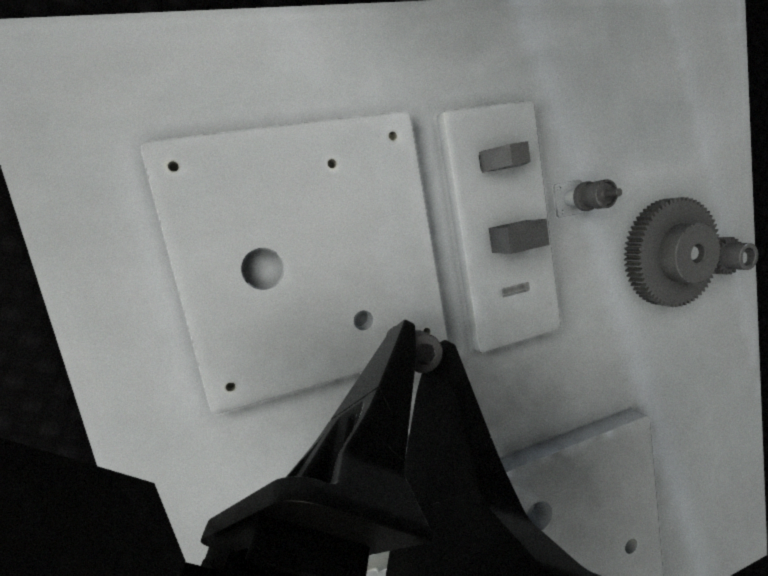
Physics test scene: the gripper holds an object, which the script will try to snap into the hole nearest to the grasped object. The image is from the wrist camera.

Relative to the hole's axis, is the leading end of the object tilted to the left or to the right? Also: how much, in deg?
0.4° left
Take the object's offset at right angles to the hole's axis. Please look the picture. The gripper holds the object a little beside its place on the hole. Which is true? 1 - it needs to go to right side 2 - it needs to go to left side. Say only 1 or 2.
2
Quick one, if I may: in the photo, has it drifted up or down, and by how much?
Down, 1 mm
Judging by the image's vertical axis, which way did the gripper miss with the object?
Down
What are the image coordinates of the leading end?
(395, 336)
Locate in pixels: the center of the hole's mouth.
(363, 320)
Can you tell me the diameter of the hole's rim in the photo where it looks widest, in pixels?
20
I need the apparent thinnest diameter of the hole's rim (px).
19
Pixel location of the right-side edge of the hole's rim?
(373, 319)
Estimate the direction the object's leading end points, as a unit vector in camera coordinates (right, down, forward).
[-0.32, -0.11, 0.94]
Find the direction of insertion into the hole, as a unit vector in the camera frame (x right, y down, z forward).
[-0.31, -0.11, 0.95]
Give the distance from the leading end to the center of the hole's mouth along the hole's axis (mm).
31
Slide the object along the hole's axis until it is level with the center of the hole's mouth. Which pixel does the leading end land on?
(372, 321)
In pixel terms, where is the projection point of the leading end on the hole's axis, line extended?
(385, 334)
